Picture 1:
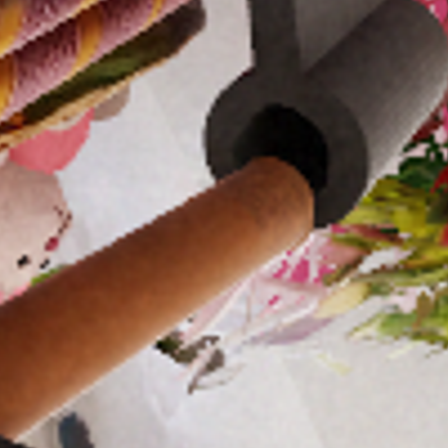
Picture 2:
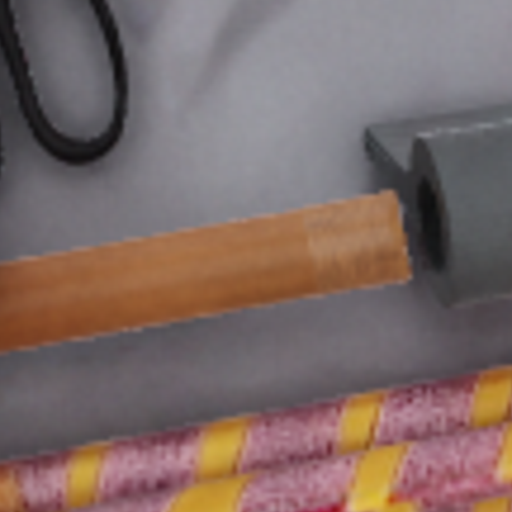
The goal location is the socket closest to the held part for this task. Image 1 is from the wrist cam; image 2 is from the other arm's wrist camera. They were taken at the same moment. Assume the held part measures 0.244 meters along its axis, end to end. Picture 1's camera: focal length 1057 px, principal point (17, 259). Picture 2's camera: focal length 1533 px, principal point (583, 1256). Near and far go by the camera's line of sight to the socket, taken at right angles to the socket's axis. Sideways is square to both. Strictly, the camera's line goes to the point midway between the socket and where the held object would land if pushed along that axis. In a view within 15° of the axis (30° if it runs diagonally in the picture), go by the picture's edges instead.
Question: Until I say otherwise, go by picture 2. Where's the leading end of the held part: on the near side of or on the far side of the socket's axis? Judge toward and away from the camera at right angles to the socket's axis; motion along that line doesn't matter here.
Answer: Near side

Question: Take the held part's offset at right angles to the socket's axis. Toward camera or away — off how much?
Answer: 6.7 mm toward the camera.

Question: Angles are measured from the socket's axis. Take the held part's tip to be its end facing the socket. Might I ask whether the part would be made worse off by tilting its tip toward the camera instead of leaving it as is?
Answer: Yes

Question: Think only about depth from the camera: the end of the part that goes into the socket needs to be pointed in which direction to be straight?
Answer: Away from the camera
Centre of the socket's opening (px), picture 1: (282, 154)
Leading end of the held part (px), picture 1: (273, 203)
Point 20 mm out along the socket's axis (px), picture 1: (241, 196)
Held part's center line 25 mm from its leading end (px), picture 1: (210, 243)
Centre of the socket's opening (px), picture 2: (431, 224)
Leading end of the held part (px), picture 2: (404, 235)
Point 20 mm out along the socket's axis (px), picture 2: (351, 238)
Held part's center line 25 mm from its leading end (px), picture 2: (301, 254)
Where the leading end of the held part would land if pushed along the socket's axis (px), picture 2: (438, 229)
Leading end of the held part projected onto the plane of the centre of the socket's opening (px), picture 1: (289, 185)
